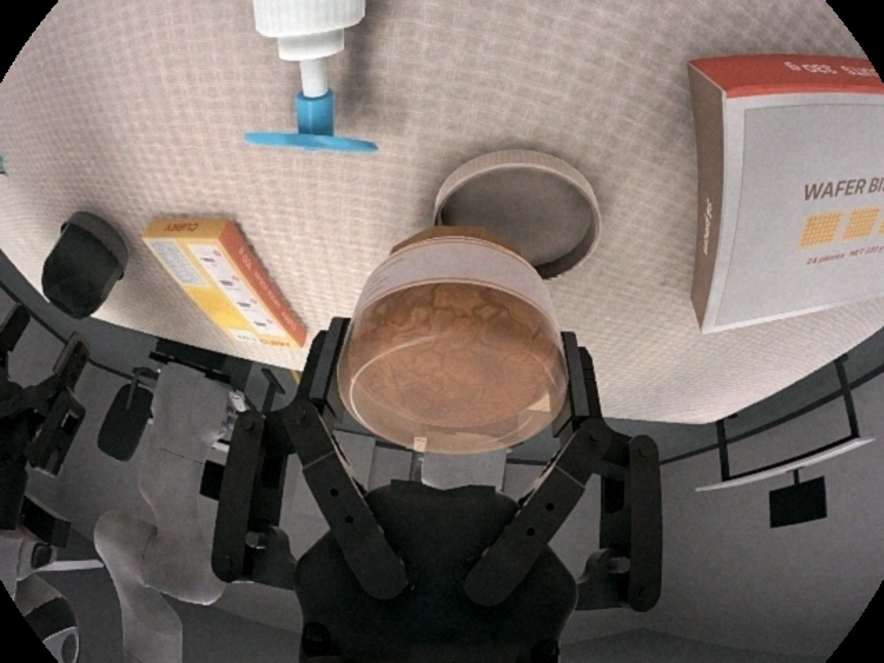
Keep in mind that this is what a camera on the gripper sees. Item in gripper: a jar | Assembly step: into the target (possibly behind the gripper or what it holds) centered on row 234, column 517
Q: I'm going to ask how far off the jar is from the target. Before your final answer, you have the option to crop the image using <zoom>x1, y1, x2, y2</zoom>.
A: <zoom>270, 100, 650, 480</zoom>
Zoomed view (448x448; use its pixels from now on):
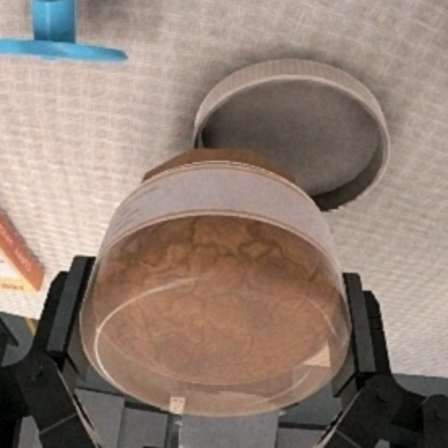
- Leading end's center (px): (219, 230)
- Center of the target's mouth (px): (291, 158)
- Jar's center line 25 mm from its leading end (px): (217, 275)
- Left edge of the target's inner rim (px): (197, 155)
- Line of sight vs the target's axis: 44.1°
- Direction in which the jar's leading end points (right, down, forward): [0.06, -0.70, 0.71]
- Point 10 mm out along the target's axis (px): (292, 176)

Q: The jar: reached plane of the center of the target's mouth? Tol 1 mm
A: No
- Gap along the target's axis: 28.3 mm
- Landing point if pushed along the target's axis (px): (224, 179)

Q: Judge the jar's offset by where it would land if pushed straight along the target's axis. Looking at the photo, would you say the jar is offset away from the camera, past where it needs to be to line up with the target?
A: Yes

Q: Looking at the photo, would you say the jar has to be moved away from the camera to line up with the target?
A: No

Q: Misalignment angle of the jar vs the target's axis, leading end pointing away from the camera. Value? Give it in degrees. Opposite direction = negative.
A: 15.4

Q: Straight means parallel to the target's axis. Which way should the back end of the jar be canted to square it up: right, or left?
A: It should be canted left.

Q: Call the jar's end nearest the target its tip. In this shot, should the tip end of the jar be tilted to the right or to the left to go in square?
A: It should be tilted to the right.
